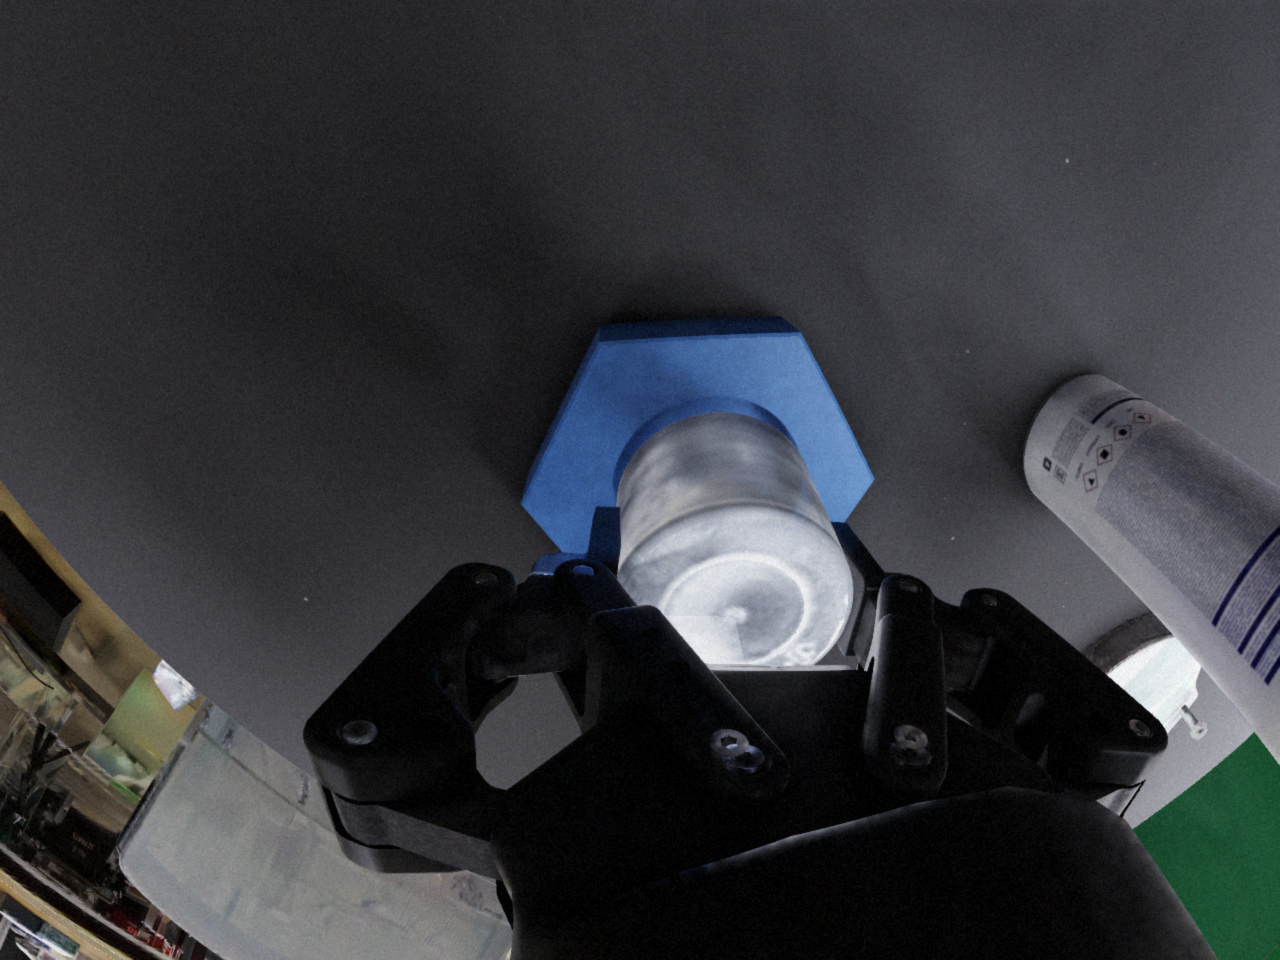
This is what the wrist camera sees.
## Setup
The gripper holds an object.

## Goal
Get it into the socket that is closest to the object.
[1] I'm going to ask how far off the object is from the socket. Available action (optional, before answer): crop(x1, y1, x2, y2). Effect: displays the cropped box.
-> crop(530, 290, 940, 700)
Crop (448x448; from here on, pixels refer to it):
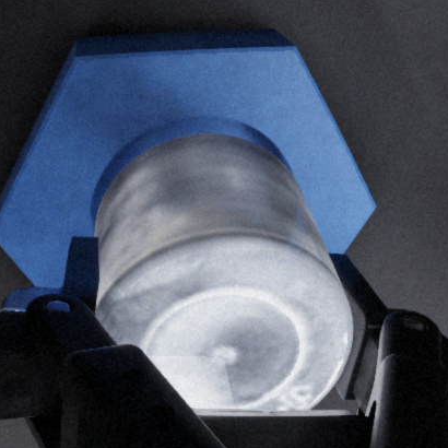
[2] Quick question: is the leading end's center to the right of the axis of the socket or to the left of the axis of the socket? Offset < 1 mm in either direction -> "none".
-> none
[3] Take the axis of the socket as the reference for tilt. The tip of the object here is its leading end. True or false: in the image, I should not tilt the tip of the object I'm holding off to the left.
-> False
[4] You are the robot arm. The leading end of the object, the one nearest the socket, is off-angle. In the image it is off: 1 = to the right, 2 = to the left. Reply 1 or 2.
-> 1
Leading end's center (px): (196,238)
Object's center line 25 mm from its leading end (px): (204,292)
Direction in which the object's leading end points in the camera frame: [0.01, -0.49, 0.87]
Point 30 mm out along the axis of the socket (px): (206,279)
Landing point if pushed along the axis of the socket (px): (191,221)
